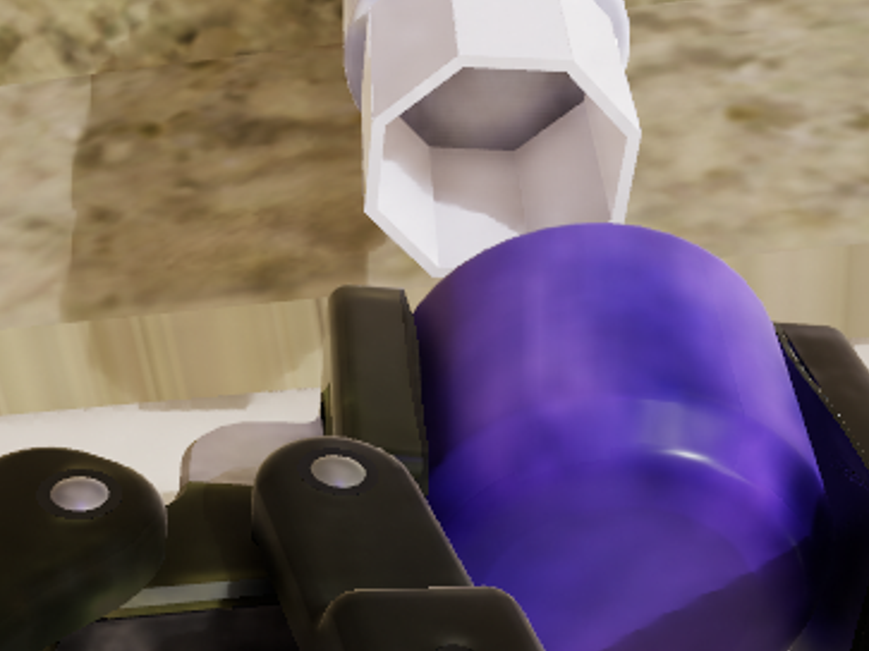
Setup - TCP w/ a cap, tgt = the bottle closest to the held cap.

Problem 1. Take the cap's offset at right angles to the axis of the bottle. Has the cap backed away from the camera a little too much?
Yes
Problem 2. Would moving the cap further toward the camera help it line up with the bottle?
Yes
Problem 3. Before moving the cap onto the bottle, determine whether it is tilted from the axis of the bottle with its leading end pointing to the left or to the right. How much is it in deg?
0 degrees
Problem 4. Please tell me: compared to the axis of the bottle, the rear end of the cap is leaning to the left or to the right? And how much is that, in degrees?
0 degrees
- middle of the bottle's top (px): (501, 172)
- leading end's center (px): (579, 373)
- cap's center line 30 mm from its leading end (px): (621, 597)
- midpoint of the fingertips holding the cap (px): (568, 384)
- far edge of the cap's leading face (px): (600, 511)
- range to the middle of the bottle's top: 19.7 cm
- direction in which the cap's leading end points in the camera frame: [0.07, -0.57, 0.82]
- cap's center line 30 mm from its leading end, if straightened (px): (620, 602)
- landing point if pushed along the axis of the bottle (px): (545, 183)
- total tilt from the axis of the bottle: 1 degree
